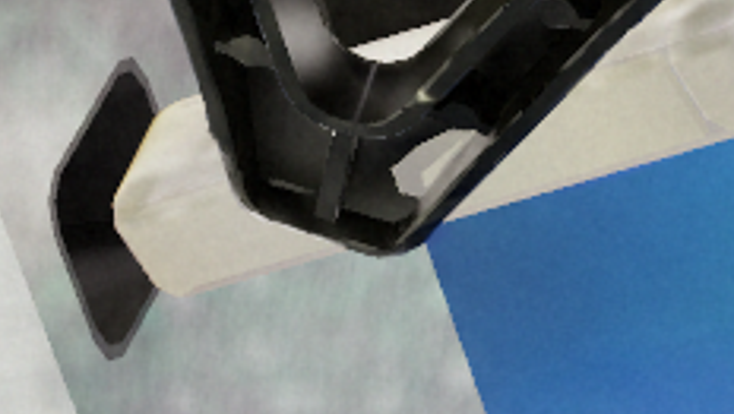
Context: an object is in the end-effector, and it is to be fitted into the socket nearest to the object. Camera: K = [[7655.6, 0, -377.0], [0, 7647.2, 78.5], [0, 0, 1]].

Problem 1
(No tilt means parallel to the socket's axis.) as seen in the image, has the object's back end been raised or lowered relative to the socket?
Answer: it's been raised.
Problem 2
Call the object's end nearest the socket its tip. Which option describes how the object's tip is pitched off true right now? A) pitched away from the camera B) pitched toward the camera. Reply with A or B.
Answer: A
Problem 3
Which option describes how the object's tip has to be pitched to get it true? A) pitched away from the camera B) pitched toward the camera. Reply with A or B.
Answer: B
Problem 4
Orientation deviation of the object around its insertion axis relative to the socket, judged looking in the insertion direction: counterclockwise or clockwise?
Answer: counterclockwise
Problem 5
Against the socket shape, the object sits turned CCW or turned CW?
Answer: CCW
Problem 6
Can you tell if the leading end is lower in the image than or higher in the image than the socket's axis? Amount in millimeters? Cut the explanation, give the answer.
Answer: 0 mm
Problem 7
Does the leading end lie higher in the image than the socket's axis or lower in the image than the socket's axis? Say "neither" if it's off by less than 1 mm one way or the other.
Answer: neither
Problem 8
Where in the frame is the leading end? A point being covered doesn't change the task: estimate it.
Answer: (156, 206)
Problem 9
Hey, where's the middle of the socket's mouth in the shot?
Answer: (120, 207)
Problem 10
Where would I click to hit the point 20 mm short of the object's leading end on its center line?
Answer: (380, 139)
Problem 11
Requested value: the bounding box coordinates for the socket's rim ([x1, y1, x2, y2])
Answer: [46, 52, 192, 365]
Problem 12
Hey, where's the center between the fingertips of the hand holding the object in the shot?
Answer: (357, 148)
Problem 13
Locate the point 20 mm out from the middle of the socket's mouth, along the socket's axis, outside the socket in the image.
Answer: (367, 185)
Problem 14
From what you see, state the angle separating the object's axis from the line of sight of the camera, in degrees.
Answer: 58
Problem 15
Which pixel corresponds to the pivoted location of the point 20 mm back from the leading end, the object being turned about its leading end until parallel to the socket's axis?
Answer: (403, 183)
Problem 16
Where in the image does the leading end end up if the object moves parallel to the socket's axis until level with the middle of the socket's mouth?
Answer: (122, 209)
